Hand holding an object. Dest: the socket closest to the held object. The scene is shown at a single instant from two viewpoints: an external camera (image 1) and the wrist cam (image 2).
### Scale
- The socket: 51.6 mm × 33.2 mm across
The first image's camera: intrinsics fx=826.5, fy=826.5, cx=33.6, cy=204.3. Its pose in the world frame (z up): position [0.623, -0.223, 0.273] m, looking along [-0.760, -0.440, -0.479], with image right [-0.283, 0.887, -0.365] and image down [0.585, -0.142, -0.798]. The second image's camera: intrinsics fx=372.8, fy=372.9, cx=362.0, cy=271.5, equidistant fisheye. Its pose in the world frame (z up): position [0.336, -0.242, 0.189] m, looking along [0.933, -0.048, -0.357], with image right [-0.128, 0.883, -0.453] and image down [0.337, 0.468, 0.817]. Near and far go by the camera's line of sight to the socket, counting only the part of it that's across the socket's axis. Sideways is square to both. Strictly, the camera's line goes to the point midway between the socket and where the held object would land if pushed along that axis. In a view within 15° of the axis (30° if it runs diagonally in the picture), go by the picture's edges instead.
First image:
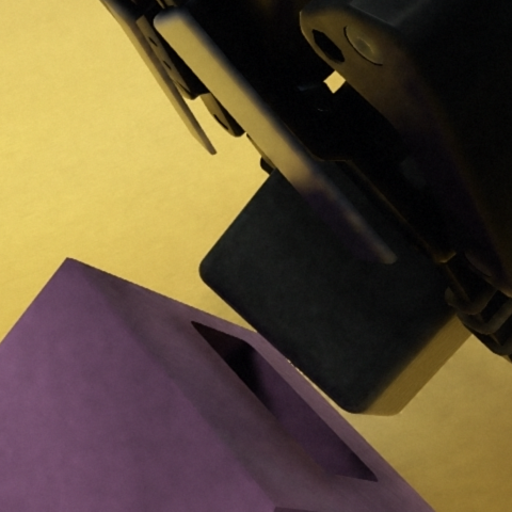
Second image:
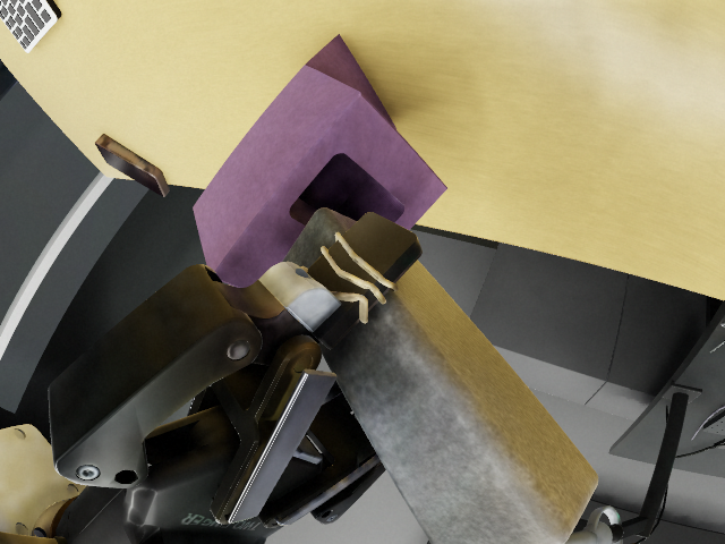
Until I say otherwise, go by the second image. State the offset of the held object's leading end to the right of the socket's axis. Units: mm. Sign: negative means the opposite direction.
-14.4
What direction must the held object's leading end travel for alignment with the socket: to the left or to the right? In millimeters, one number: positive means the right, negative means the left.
14.4
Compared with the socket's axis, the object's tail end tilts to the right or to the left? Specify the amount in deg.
1° left
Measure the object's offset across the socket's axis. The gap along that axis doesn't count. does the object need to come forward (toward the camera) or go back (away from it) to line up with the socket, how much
forward, 2.7 mm
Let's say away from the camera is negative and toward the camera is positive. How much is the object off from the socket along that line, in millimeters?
-2.7 mm
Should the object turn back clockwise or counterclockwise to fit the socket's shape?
clockwise
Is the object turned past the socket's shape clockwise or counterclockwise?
counterclockwise
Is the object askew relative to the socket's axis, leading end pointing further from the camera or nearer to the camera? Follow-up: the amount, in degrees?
1° further
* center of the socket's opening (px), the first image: x=281, y=397
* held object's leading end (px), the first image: x=286, y=346
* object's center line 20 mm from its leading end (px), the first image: x=342, y=281
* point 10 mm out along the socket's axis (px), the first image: x=307, y=368
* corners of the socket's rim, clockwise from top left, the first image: x=185, y=317, x=248, y=341, x=383, y=483, x=324, y=472
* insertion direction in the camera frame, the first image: [-0.58, 0.78, 0.23]
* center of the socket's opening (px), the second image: x=352, y=210
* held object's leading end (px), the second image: x=342, y=252
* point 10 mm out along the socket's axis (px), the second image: x=362, y=222
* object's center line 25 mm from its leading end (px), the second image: x=370, y=292
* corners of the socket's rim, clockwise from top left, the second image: x=339, y=149, x=408, y=208, x=361, y=258, x=284, y=213
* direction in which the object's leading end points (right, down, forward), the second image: [-0.45, -0.62, 0.64]
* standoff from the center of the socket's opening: 13.3 mm
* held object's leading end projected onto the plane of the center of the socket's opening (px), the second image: x=329, y=234
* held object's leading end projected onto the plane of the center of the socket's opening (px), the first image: x=250, y=387
